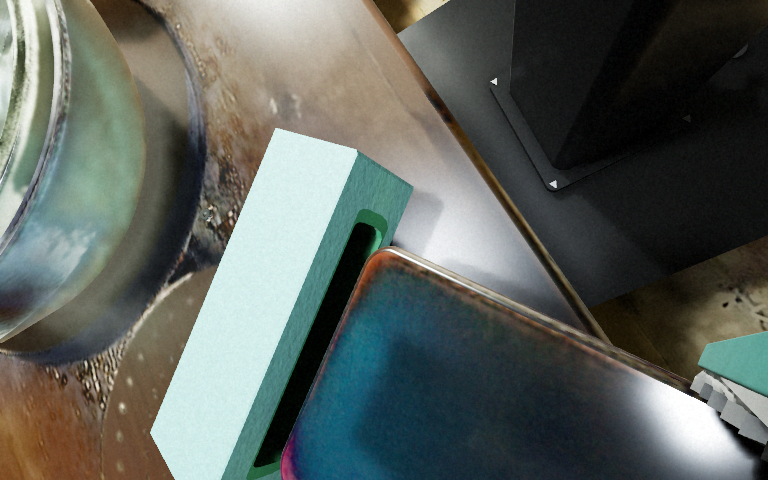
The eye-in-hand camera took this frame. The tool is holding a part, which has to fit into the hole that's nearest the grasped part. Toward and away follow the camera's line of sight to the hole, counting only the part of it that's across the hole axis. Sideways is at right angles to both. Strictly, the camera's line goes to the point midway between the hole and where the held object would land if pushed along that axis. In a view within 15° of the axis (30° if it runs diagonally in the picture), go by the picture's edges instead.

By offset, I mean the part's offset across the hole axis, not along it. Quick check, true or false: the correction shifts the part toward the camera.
False
